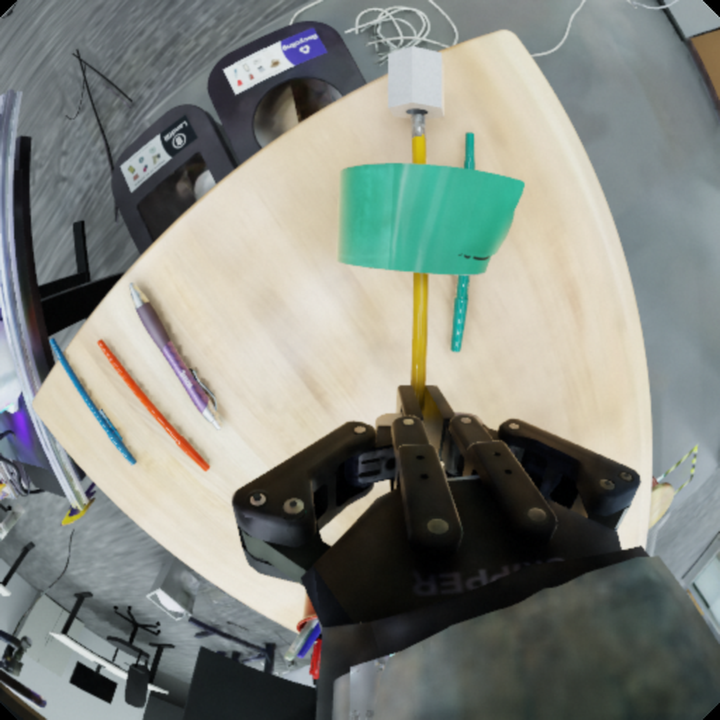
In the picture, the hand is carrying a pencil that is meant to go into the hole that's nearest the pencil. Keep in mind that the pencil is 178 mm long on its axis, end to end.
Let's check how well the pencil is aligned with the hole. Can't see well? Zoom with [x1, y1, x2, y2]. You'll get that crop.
[340, 90, 490, 240]
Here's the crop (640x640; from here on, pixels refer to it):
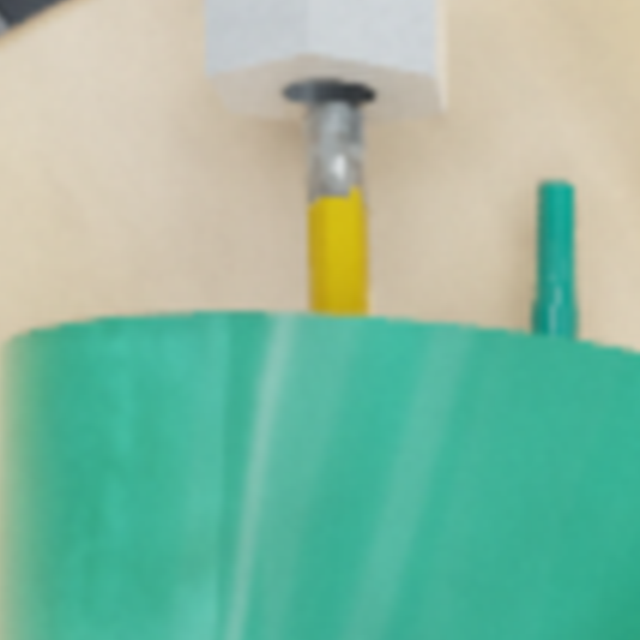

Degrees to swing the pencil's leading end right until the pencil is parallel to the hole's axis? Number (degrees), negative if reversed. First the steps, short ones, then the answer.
Leading end at (333, 117)
20 mm back along its center line: (339, 243)
If it were straight, that would be at (331, 258)
The difference has a component of 7.5 px right
At about 8.06 px/mm, that's 7.5 / 8.06 = 0.9 mm
Its rear end leans asin(0.9 / 20) = 3° that way, so its leading end points left
Answer: 3

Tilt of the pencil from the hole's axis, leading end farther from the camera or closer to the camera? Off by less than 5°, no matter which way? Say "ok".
Farther
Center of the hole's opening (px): (328, 93)
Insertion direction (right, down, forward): [0.02, -0.92, -0.39]
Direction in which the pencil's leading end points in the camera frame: [0.02, -0.99, -0.11]
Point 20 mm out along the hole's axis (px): (326, 233)
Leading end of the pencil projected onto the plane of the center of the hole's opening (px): (334, 93)
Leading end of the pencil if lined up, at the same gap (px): (328, 118)
